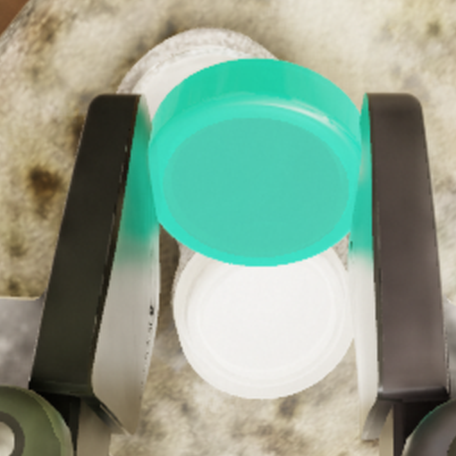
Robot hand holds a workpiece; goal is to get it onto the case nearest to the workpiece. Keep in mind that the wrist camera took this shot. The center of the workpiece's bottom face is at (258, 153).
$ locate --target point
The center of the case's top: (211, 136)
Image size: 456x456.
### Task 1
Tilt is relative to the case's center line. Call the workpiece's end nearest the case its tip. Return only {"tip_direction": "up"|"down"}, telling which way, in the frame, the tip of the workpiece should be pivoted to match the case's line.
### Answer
{"tip_direction": "down"}

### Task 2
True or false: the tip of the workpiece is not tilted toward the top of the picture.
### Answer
False

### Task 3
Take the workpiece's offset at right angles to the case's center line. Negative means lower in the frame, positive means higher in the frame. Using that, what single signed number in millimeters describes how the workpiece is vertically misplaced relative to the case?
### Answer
-0.7 mm

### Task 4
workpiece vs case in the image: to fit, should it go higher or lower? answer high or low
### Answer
high
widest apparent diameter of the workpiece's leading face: 220 px
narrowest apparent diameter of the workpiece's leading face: 174 px

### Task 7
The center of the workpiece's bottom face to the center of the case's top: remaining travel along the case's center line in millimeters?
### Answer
Can't tell exactly when looking along the axis: about 7 to 18 mm. A look from the side would settle it.
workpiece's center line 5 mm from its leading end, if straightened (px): (264, 161)
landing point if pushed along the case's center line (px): (247, 139)
